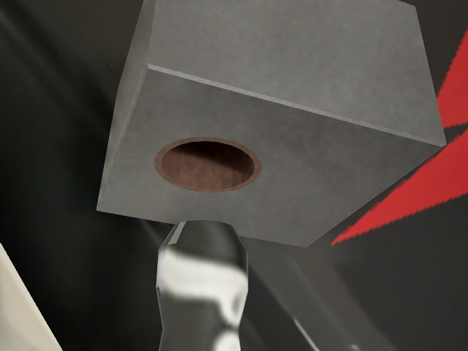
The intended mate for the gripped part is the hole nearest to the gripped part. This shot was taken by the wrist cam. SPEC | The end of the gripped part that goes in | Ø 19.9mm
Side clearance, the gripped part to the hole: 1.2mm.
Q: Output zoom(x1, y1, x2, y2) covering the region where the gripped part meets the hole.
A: zoom(70, 61, 360, 351)
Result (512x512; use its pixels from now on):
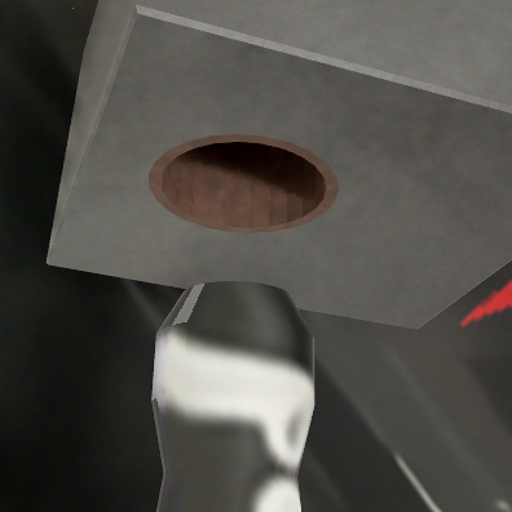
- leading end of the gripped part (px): (237, 296)
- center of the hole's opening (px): (243, 188)
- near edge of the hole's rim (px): (246, 141)
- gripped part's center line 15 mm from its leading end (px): (232, 414)
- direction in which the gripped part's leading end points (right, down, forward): [0.01, -0.93, 0.37]
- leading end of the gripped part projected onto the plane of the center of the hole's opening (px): (242, 196)
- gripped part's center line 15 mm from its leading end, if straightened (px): (230, 410)
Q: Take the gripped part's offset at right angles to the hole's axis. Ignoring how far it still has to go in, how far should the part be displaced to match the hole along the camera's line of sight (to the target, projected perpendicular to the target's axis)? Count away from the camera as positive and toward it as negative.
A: -2 mm
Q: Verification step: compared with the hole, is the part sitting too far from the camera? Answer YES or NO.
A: YES
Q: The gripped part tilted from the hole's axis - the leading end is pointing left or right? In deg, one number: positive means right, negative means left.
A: -1
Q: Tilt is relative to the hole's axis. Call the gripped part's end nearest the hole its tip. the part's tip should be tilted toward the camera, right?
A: no
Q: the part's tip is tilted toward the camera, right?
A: yes
